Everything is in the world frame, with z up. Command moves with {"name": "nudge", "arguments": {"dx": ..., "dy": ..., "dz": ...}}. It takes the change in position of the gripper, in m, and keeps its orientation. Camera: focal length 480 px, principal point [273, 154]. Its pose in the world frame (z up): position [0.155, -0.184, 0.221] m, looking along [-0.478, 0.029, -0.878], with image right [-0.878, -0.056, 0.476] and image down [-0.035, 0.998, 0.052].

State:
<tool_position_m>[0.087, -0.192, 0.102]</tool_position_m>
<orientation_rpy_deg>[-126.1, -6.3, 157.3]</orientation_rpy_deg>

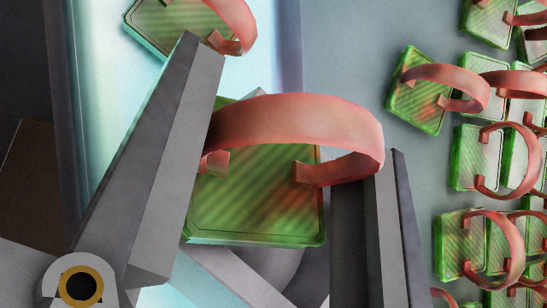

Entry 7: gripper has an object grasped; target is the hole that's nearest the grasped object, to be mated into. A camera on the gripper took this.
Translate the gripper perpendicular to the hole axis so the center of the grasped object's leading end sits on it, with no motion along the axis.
{"name": "nudge", "arguments": {"dx": -0.021, "dy": 0.013, "dz": 0.002}}

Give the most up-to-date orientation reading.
[-126.1, -6.3, 157.3]

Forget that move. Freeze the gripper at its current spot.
{"name": "nudge", "arguments": {"dx": 0.000, "dy": 0.000, "dz": 0.000}}
